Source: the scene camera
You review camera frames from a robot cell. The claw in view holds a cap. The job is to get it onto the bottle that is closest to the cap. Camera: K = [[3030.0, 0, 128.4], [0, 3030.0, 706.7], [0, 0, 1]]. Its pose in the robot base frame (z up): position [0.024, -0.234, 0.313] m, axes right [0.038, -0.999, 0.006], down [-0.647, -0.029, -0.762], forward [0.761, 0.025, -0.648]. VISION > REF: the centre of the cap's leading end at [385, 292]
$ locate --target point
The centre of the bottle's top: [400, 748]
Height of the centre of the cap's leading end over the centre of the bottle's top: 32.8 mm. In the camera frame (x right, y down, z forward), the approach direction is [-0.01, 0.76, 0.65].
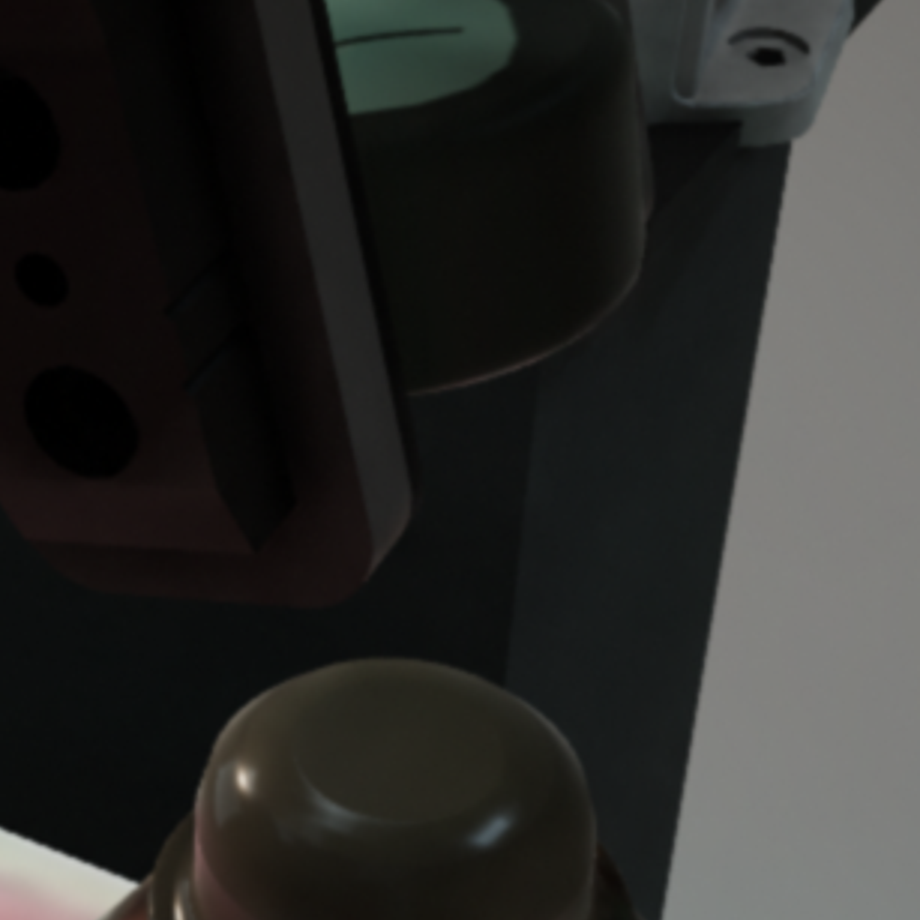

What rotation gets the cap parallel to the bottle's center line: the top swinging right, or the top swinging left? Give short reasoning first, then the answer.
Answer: Lower end at [385, 292]
10 mm back along its center line: [370, 131]
If it were straight, that would be at [396, 138]
The difference has a component of 26.1 px left
At about 18.12 px/mm, that's 26.1 / 18.12 = 1.4 mm
Its top leans asin(1.4 / 10) = 8° that way, so its lower end points right
=> right
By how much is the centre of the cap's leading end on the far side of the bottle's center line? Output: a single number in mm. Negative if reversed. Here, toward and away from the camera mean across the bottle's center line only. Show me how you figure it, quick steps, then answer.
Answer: Lower end at [385, 292], bottle at [400, 748]
Gap along the axis ≈ 32.8 mm
Pushed straight on, it lands at [354, 726]
Its miss has a component of 18.7 px away from the camera
Scale that way ≈ 10.19 px/mm
Offset = 18.7 / 10.19 = 1.8 mm
=> 1.8
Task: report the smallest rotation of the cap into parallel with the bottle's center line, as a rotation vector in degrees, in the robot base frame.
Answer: [8, -6, 0]
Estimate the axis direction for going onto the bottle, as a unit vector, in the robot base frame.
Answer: [0.00, 0.00, -1.00]
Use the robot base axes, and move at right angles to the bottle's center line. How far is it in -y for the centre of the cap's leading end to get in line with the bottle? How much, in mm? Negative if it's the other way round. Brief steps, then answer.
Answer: Move right ≈ 3.1 mm, along [-0.07, -1.00, 0.00]
Move away from the camera ≈ -1.8 mm, along [1.00, -0.07, 0.00]
y: 3.1 × -1.0 + -1.8 × -0.07 = -3.0 mm
=> 3.0
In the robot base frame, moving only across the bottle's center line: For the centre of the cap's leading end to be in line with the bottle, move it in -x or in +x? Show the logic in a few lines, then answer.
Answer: Move right ≈ 3.1 mm, along [-0.07, -1.00, 0.00]
Move away from the camera ≈ -1.8 mm, along [1.00, -0.07, 0.00]
x: 3.1 × -0.07 + -1.8 × 1.0 = -2.0 mm
=> -x
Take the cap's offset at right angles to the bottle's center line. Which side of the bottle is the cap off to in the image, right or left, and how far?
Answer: Left, 3.1 mm
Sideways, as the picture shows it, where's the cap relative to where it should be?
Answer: Too far left
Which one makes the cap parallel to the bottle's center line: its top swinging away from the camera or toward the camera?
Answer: toward
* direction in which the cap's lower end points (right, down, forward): [0.13, 0.82, 0.56]
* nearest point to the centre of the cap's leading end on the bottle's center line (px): [437, 313]
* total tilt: 10 degrees
